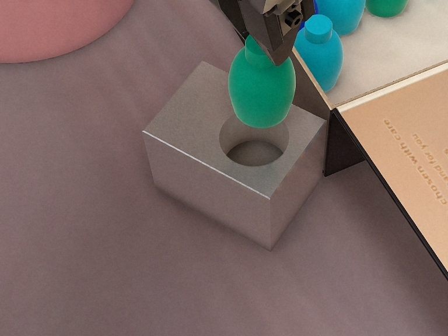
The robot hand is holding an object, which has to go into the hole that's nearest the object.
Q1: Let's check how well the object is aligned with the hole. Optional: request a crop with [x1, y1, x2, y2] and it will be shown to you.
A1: [160, 0, 360, 200]
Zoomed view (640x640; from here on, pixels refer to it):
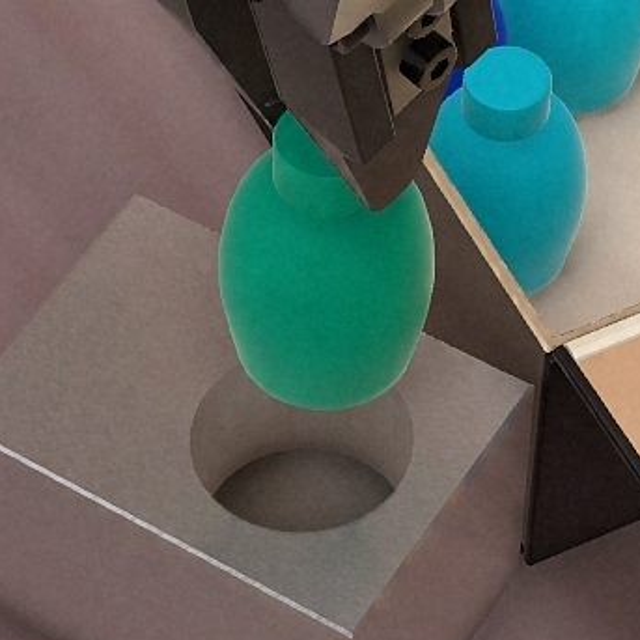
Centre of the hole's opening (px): (301, 438)
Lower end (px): (325, 342)
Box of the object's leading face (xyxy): [236, 272, 414, 415]
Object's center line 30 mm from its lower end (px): (327, 194)
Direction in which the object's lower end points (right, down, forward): [0.03, 0.53, 0.85]
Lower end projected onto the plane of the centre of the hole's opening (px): (327, 424)

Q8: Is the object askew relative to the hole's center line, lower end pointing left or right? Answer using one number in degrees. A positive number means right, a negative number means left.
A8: -1

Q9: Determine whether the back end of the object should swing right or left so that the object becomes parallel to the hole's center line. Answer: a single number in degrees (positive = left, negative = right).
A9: 1

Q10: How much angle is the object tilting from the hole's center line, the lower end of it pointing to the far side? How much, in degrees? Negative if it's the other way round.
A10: 0

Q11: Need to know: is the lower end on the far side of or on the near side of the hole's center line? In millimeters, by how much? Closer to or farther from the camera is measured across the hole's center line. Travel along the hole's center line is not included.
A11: Far side, 2.1 mm

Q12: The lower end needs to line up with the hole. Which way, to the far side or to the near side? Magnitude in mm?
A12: Near side, 2.1 mm

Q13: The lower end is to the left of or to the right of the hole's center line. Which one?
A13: Right

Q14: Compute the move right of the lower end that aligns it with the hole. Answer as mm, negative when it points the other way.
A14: -3.6
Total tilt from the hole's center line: 1 deg
